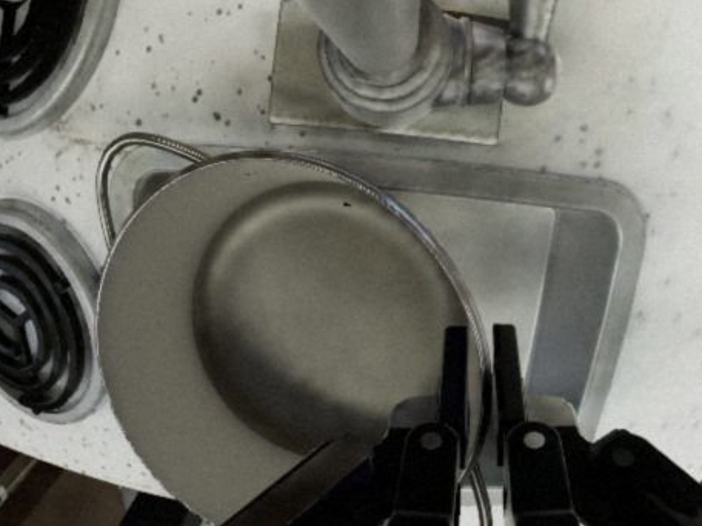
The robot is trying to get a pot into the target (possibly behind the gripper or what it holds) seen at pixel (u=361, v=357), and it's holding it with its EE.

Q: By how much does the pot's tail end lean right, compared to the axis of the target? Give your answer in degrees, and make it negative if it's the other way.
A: -11

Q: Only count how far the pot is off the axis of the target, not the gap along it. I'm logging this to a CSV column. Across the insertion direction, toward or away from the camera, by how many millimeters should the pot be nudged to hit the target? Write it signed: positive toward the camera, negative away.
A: -22.3

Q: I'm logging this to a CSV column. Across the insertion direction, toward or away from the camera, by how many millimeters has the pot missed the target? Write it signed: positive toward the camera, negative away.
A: 22.3

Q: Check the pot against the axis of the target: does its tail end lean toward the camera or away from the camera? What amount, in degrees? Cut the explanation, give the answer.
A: Toward, 7°
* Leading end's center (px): x=323, y=327
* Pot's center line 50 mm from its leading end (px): x=274, y=369
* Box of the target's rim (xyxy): [132, 168, 626, 487]
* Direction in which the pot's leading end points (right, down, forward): [0.08, -0.10, 0.99]
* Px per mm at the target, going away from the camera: 1.9
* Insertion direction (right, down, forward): [-0.07, -0.26, 0.96]
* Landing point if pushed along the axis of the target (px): x=331, y=305
